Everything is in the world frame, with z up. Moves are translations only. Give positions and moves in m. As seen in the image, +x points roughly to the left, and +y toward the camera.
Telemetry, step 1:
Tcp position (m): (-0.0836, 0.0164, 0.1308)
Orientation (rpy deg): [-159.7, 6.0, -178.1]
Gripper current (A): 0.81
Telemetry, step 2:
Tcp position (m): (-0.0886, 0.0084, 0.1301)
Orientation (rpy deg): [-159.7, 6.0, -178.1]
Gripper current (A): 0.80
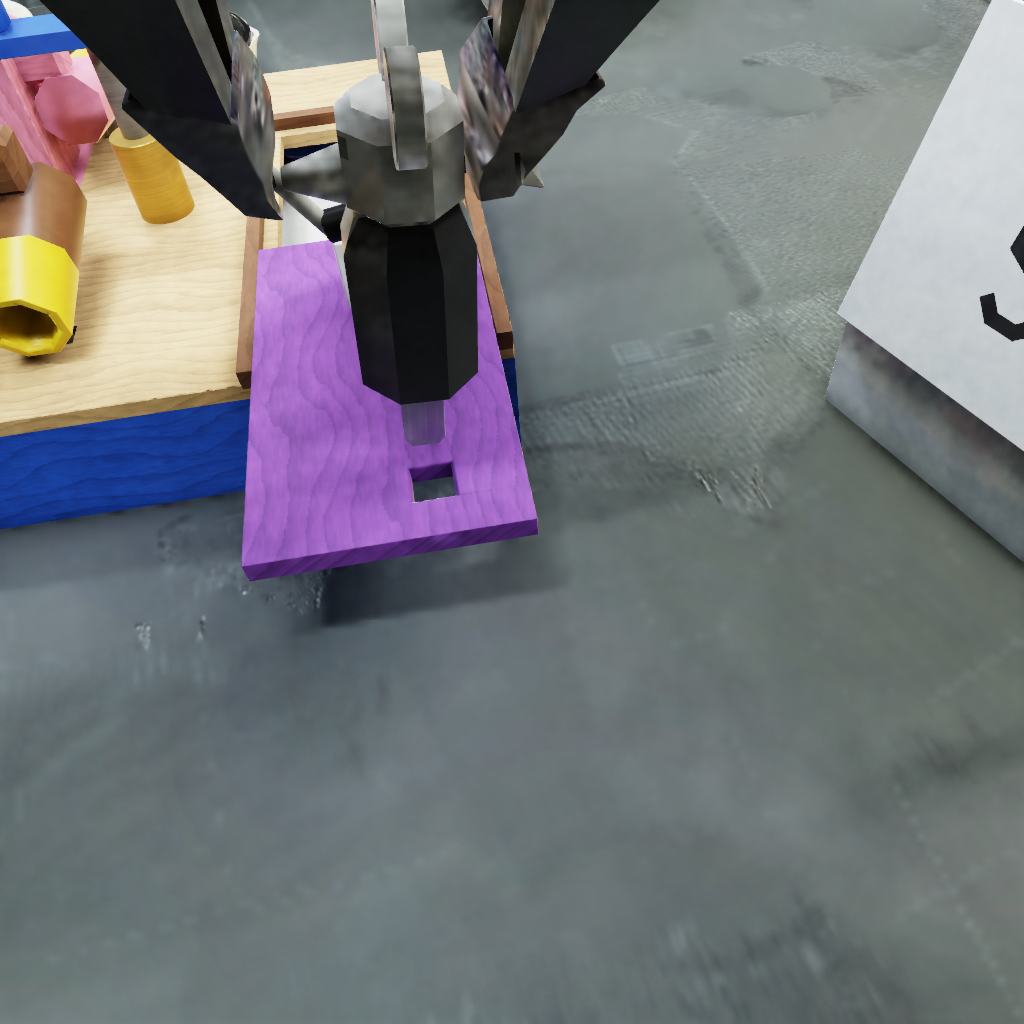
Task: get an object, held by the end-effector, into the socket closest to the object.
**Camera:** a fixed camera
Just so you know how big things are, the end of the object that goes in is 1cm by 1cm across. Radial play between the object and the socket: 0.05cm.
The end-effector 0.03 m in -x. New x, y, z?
(-0.1186, 0.0084, 0.1301)
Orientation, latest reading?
[-159.7, 6.0, -178.1]
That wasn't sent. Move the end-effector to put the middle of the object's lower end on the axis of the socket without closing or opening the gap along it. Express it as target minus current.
(0.0001, 0.0046, 0.0000)
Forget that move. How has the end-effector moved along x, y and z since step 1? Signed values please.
(-0.0050, -0.0080, -0.0007)
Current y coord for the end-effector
0.0084
